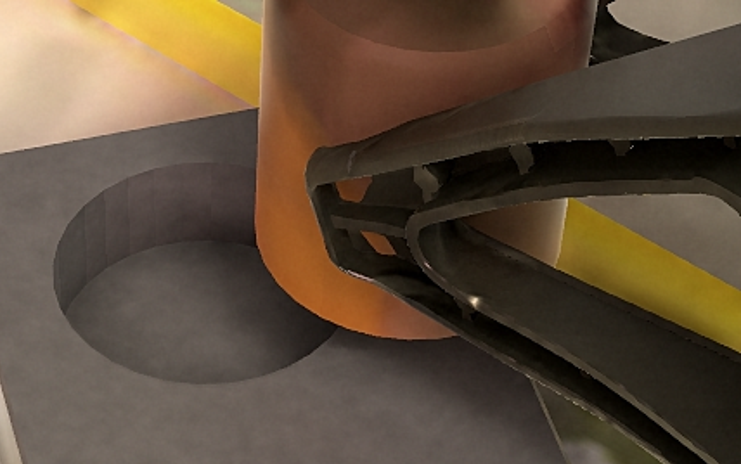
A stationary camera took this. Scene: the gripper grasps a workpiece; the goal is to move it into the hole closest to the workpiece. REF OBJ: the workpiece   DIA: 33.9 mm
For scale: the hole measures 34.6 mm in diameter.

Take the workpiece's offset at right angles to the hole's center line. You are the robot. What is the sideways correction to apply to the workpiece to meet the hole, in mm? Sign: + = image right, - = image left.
-23 mm
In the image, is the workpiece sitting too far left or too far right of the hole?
Right
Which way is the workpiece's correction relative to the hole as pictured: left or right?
Left
